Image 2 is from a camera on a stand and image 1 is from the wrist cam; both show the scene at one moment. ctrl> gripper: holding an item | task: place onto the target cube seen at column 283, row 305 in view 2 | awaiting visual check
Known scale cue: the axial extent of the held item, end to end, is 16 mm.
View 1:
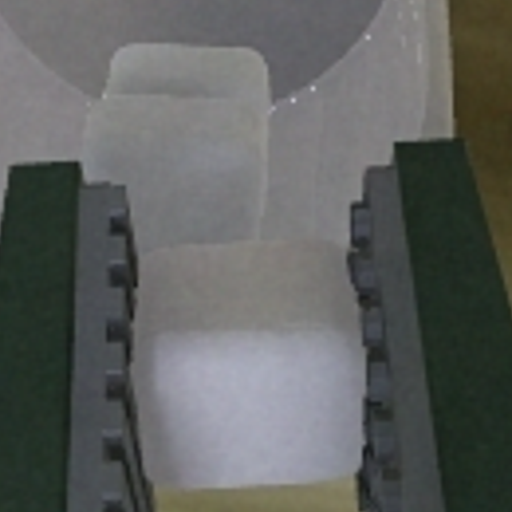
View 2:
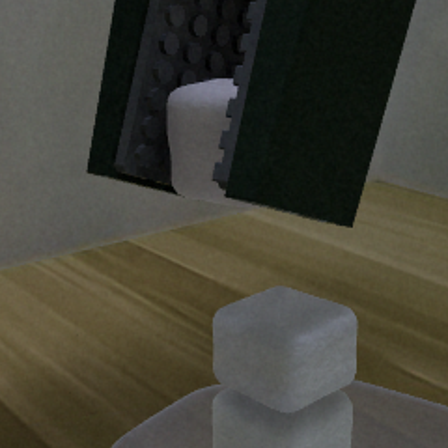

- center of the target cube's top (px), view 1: [169, 231]
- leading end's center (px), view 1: [244, 302]
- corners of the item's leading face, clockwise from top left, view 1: [134, 239], [343, 223], [347, 361], [153, 375]
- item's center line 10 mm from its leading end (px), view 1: [248, 374]
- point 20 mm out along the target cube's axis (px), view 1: [157, 357]
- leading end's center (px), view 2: [236, 196]
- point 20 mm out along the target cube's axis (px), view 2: [282, 172]
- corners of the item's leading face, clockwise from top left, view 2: [168, 199], [221, 179], [306, 192], [254, 214]
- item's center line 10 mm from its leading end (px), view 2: [232, 128]
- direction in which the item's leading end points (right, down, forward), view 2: [0.09, 0.96, 0.27]
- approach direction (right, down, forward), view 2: [0.07, 0.96, 0.28]
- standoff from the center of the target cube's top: 15.9 mm
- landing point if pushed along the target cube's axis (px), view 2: [238, 298]
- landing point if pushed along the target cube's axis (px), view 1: [244, 207]
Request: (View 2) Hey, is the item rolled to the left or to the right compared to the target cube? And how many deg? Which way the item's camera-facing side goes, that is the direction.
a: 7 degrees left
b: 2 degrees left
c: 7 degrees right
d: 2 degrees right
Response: c
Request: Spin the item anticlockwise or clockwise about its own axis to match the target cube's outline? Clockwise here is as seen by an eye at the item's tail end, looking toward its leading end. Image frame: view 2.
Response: clockwise
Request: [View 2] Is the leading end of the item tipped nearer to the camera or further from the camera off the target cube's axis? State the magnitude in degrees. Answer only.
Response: 0 degrees
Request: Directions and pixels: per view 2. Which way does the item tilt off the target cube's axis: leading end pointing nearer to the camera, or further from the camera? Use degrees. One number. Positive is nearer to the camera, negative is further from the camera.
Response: 0
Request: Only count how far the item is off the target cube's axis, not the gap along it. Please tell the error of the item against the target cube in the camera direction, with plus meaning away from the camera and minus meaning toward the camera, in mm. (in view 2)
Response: +2.6 mm
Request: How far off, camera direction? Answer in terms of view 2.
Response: 2.6 mm too far from the camera.
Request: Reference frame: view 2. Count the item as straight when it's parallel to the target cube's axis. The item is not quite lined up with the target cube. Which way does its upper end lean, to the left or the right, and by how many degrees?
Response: To the left, 2°
